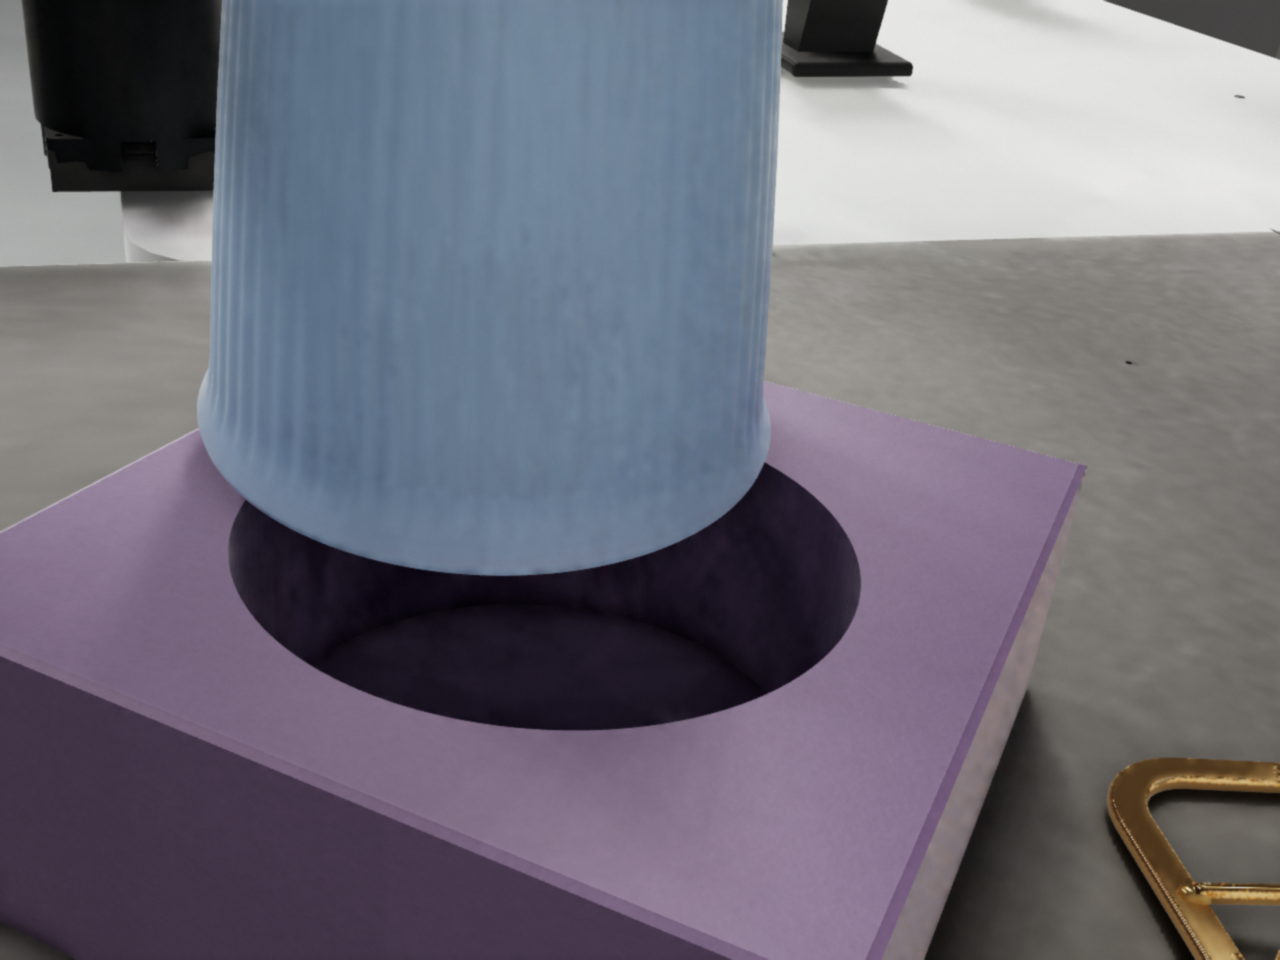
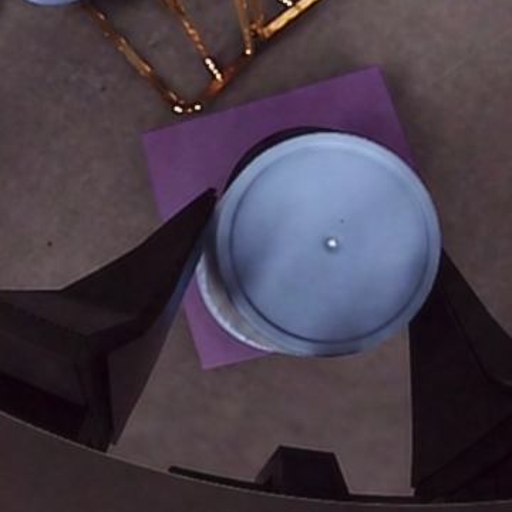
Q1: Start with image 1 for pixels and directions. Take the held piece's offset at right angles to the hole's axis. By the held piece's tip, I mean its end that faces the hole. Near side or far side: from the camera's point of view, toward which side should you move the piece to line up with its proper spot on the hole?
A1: Near side

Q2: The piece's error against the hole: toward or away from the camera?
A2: Away

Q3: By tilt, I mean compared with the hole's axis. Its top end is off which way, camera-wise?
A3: Toward the camera.

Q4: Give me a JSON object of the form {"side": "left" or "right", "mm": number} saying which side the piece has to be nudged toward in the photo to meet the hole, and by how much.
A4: {"side": "right", "mm": 10}

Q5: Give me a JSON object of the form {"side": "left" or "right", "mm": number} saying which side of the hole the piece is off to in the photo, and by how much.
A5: {"side": "left", "mm": 10}

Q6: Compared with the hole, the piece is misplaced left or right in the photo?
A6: Left
